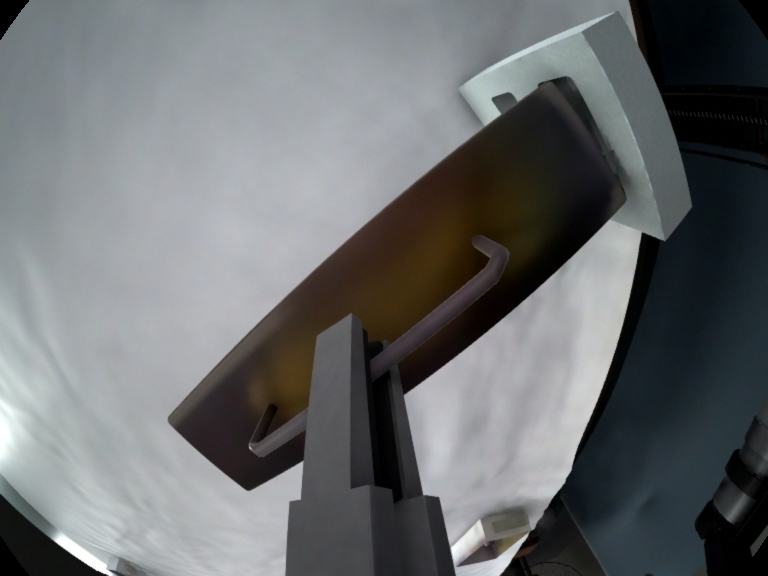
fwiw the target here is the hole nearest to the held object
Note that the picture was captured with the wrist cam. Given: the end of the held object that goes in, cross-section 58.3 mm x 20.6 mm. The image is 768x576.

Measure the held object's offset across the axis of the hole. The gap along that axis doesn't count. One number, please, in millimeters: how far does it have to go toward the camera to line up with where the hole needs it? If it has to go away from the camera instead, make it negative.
-7.4 mm
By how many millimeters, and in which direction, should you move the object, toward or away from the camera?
7.4 mm away from the camera
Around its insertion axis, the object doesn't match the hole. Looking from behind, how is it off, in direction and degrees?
Counter-clockwise by 12°
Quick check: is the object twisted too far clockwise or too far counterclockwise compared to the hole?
counterclockwise
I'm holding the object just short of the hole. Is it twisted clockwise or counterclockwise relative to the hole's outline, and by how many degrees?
Counterclockwise, 12 degrees.
